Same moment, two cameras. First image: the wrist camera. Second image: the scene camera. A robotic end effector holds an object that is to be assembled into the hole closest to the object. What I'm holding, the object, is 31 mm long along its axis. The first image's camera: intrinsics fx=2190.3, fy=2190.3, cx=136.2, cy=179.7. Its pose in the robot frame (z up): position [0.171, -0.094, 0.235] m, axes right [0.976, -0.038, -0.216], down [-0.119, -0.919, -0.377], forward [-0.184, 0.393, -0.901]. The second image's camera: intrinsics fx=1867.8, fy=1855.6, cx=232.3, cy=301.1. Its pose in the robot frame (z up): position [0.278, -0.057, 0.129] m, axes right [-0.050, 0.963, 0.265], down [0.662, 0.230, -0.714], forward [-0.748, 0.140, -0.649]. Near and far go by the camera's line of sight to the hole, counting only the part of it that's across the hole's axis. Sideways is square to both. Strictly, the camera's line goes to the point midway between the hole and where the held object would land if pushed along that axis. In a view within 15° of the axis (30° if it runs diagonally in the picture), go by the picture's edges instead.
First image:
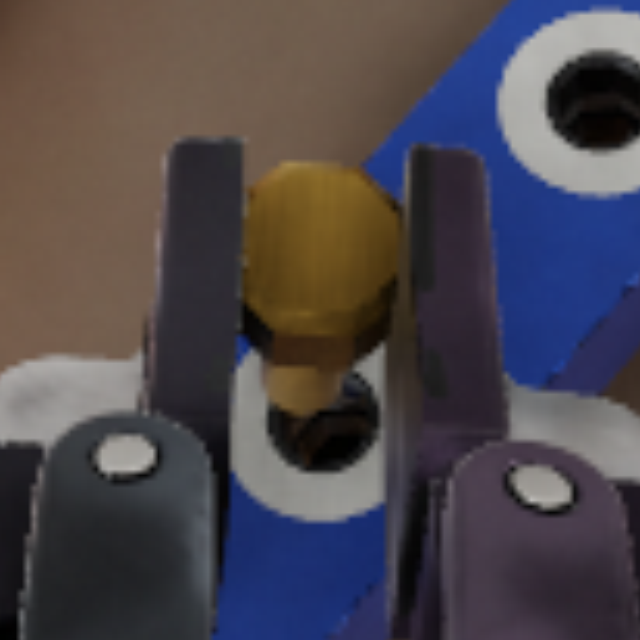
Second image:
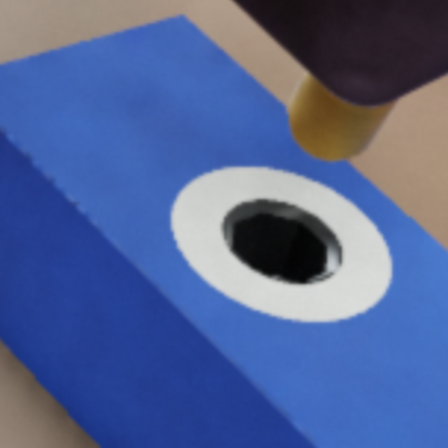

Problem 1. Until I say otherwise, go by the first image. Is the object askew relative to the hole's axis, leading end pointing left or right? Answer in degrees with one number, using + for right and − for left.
-13

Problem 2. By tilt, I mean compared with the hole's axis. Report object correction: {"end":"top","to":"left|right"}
{"end":"top","to":"left"}

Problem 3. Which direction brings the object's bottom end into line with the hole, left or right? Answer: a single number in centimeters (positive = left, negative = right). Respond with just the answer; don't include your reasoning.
-0.04
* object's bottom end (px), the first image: (300, 383)
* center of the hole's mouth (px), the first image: (322, 417)
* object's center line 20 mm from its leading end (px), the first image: (312, 294)
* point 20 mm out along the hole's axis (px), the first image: (292, 357)
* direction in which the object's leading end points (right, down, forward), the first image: [0.02, 0.47, 0.88]
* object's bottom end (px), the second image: (322, 135)
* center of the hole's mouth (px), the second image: (283, 241)
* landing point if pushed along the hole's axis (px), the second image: (282, 238)
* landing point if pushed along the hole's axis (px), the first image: (319, 419)

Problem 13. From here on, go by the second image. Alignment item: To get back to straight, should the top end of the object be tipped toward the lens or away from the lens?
The top end should be tipped 11° away from the lens.

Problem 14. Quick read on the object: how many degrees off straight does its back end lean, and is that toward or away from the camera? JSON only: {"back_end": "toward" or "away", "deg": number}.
{"back_end": "toward", "deg": 11}
